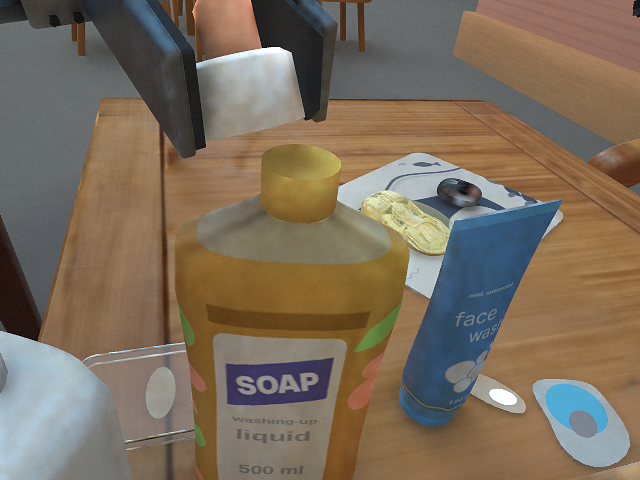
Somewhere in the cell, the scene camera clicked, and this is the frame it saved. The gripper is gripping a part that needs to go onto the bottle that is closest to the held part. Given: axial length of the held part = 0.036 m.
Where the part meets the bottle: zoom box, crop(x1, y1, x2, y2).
crop(30, 0, 360, 330)
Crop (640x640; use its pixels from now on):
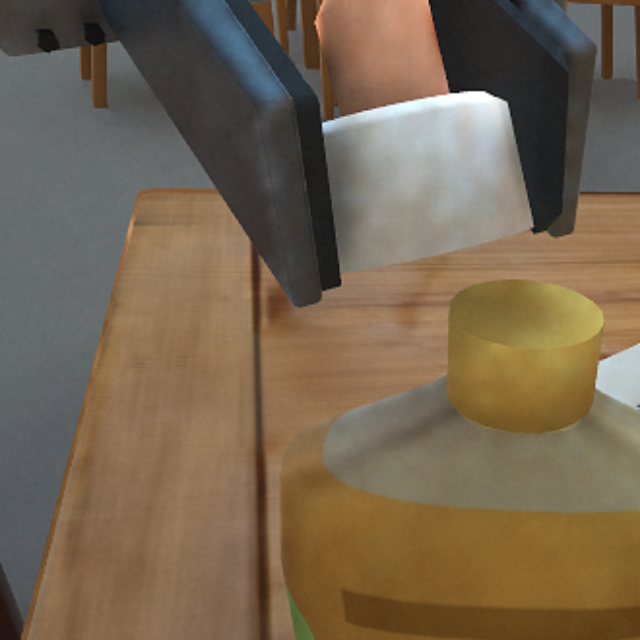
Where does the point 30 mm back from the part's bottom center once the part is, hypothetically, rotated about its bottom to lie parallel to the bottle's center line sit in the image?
[435, 24]
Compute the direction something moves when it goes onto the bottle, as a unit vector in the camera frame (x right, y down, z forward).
[-0.10, 0.81, 0.57]
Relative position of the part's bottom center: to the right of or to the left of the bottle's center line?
left
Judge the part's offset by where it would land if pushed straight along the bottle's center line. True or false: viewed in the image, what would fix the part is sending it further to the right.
True
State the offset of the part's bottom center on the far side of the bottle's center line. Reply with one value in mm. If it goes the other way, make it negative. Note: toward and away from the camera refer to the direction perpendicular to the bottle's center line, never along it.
-5.1
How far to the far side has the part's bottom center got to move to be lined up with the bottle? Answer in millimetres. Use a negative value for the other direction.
5.1
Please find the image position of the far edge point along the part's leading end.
[445, 238]
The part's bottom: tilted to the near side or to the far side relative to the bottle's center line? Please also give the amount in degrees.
near side, 17°
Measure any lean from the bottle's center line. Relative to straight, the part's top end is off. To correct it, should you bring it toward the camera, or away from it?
toward
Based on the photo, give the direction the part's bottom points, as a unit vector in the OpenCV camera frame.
[0.21, 0.92, 0.32]
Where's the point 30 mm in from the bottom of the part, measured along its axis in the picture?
[376, 27]
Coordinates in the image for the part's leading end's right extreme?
[534, 225]
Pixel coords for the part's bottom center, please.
[431, 248]
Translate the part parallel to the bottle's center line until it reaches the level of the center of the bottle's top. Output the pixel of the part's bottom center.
[430, 319]
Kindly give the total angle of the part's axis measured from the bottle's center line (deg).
24°
